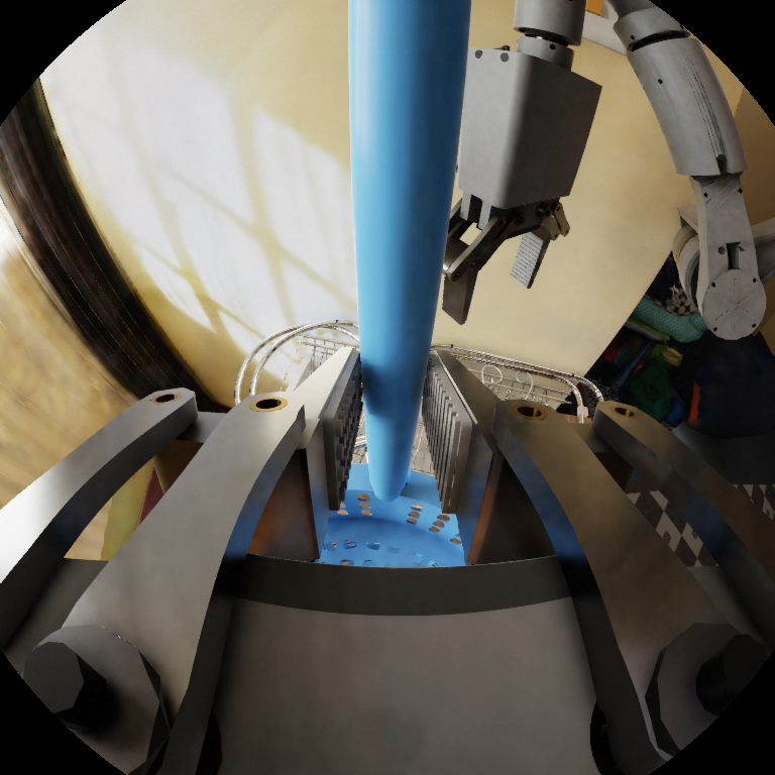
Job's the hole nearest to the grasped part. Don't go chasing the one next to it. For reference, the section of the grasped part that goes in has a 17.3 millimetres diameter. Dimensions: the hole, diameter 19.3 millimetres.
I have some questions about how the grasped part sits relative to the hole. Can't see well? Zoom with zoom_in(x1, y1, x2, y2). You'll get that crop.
zoom_in(350, 430, 460, 540)
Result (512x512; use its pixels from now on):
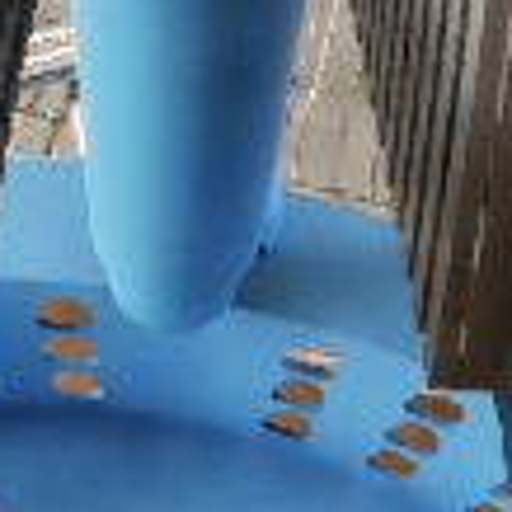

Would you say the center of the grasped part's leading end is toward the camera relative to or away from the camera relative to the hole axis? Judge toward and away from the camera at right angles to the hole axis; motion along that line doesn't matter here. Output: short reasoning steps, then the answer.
Bottom at (173, 274), hole at (208, 211)
Gap along the axis ≈ 3.2 mm
Pushed straight in, it lands at (174, 280)
Its miss has a component of 70.2 px toward the camera
Scale that way ≈ 6.93 px/mm
Offset = 70.2 / 6.93 = 10.1 mm
So: toward

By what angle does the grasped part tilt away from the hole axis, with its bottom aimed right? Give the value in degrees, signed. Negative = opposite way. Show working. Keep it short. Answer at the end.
Bottom at (173, 274)
50 mm back along its center line: (183, 107)
If it were straight, that would be at (172, 145)
The difference has a component of 9.8 px right
At about 9.67 px/mm, that's 9.8 / 9.67 = 1.0 mm
Its top leans asin(1.0 / 50) = 1° that way, so its bottom points left
So: -1

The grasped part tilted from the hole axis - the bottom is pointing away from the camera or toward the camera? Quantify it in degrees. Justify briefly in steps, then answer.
If it were straight, the grasped part would be seen about 15° from end-on
It's seen about 21° from end-on
Its top leans 21 - 15 = 6° away from the camera, so its bottom points toward the camera
So: 6 deg toward

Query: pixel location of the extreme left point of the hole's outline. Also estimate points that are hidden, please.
(137, 209)

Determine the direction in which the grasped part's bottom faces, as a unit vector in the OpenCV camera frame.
[-0.02, 0.62, 0.78]

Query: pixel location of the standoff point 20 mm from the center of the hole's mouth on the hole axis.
(211, 162)
